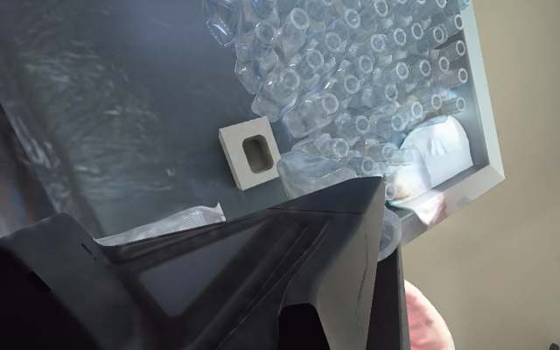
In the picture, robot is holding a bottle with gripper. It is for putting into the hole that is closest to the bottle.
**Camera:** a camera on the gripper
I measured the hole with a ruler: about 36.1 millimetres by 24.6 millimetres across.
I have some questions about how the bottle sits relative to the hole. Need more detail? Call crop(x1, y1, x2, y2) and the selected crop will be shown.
crop(220, 100, 370, 250)
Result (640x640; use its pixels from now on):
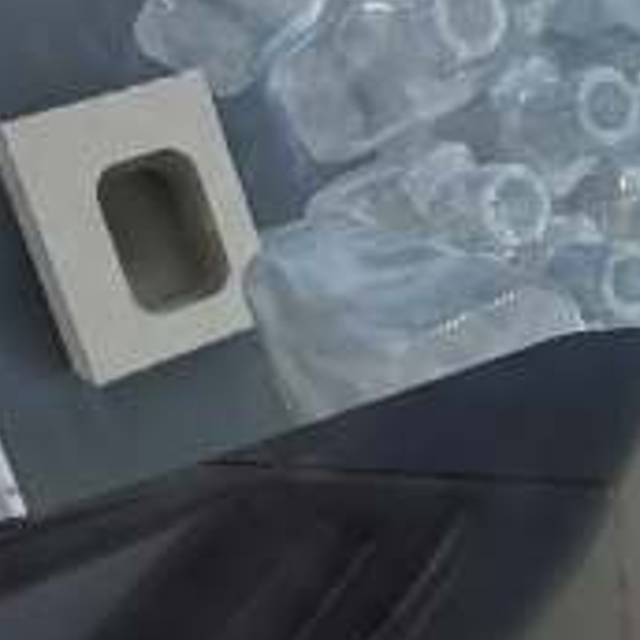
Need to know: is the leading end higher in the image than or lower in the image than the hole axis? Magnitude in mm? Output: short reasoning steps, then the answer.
Leading end at [328, 326], hole at [164, 231]
Gap along the axis ≈ 59.8 mm
Pushed straight in, it lands at [226, 319]
Its miss has a component of 87.6 px down in the image
Scale that way ≈ 4.29 px/mm
Offset = 87.6 / 4.29 = 20.4 mm
Final answer: lower, 20.4 mm
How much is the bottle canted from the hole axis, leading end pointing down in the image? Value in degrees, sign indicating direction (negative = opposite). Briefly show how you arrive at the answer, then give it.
Leading end at [328, 326]
30 mm back along its center line: [396, 378]
If it were straight, that would be at [419, 332]
The difference has a component of 45.6 px down in the image
At about 7.64 px/mm, that's 45.6 / 7.64 = 6.0 mm
Its rear end leans asin(6.0 / 30) = 12° that way, so its leading end points up in the image
Final answer: -12
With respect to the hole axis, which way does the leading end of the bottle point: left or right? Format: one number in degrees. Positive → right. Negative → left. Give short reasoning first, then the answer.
Leading end at [328, 326]
30 mm back along its center line: [396, 378]
If it were straight, that would be at [419, 332]
The difference has a component of 20.1 px left
At about 6.81 px/mm, that's 20.1 / 6.81 = 3.0 mm
Its rear end leans asin(3.0 / 30) = 6° that way, so its leading end points right
Final answer: 6
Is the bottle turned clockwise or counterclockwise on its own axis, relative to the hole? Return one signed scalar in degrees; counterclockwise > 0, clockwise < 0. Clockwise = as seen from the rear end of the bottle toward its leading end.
5
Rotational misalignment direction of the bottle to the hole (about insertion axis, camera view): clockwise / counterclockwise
counterclockwise
